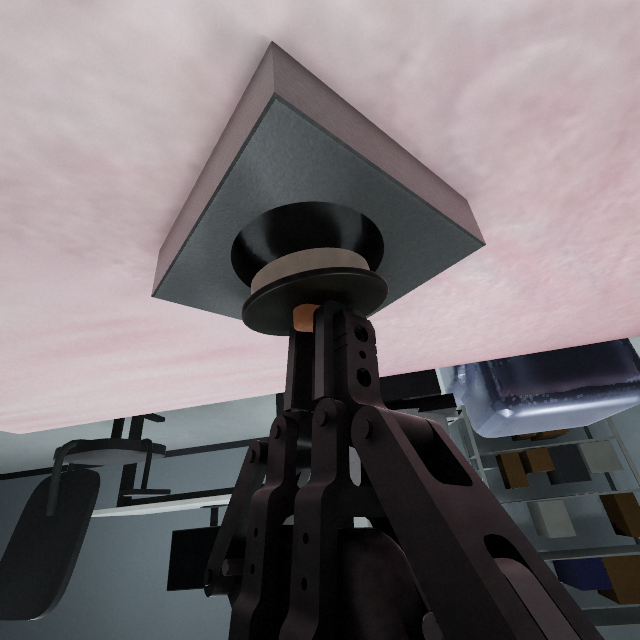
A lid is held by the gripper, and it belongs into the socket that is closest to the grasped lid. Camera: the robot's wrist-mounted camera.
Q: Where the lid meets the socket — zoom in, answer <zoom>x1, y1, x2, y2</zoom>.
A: <zoom>130, 70, 440, 380</zoom>
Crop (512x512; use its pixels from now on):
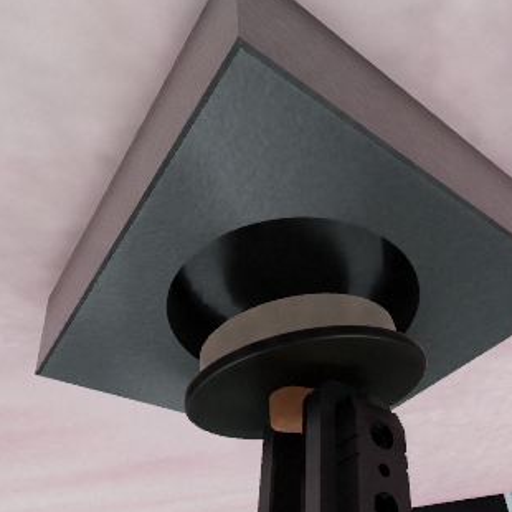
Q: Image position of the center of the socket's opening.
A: (295,315)
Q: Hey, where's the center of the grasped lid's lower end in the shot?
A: (297,347)
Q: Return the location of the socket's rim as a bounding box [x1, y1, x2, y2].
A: [166, 217, 419, 383]
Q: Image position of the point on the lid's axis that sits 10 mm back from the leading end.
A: (305,383)
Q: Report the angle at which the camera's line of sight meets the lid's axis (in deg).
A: 63
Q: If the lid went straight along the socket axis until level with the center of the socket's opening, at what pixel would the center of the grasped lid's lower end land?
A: (296,333)
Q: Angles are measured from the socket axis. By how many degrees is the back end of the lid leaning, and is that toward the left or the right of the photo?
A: 6°, toward the right.
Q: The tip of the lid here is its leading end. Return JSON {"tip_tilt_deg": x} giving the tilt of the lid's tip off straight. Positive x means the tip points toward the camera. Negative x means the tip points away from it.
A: {"tip_tilt_deg": 9}
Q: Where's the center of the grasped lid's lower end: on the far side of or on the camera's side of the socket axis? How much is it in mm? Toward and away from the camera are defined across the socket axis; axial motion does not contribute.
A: 7.0 mm to the far side
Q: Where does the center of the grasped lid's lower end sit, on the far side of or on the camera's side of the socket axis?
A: Far side
